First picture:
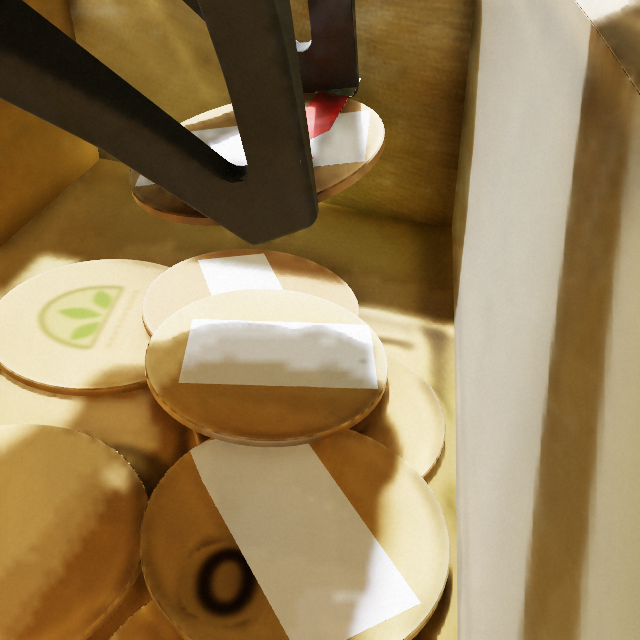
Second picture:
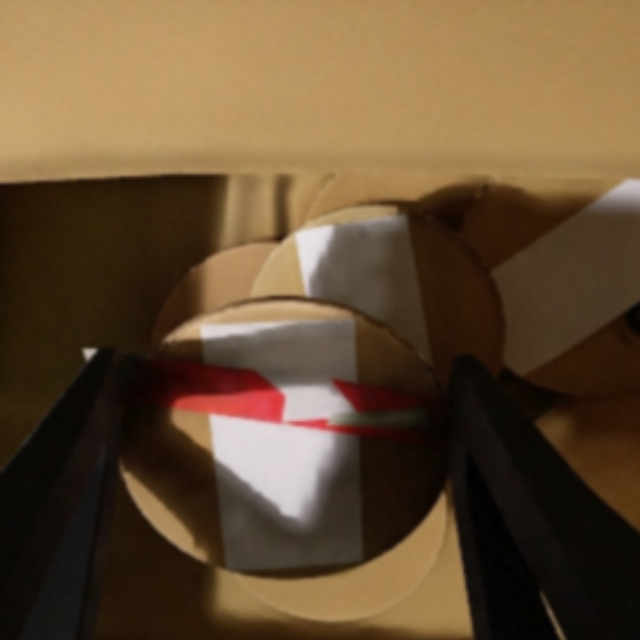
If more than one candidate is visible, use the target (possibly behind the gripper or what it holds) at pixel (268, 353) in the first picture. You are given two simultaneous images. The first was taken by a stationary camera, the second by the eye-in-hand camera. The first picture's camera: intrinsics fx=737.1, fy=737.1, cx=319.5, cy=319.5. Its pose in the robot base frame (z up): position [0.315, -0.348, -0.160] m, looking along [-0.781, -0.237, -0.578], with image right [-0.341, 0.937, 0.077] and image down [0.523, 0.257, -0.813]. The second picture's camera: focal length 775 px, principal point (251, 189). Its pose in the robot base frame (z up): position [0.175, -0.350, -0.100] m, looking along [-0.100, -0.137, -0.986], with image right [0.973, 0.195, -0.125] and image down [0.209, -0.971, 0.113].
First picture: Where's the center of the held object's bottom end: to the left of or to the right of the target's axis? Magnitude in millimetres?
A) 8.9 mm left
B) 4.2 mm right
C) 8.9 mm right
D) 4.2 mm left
D
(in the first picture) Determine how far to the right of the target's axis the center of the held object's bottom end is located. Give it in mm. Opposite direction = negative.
-4.2
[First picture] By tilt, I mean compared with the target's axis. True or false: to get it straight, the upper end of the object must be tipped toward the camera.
False
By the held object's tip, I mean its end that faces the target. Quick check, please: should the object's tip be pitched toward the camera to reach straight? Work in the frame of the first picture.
Yes
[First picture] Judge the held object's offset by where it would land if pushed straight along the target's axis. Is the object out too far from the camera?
Yes
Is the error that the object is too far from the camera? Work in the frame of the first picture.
Yes
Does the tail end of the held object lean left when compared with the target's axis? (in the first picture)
yes
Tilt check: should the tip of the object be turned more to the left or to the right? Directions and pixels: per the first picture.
left
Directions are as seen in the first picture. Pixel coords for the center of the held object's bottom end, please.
(257, 155)
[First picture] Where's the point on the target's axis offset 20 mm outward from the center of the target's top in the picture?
(271, 280)
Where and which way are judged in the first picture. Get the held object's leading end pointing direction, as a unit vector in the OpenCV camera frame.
[0.17, 0.77, 0.62]
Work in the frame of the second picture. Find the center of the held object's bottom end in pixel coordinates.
(284, 443)
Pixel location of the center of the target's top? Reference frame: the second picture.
(373, 332)
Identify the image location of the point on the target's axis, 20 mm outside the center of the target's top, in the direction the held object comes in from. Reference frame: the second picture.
(376, 363)
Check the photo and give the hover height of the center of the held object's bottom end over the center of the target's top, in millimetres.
41.1
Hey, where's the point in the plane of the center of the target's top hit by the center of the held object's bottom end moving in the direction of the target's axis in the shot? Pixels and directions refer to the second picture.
(300, 362)
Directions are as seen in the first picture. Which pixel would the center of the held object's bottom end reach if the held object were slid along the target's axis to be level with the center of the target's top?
(252, 310)
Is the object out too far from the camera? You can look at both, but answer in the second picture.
Yes
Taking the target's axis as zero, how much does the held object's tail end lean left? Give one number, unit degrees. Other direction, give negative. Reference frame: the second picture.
-6
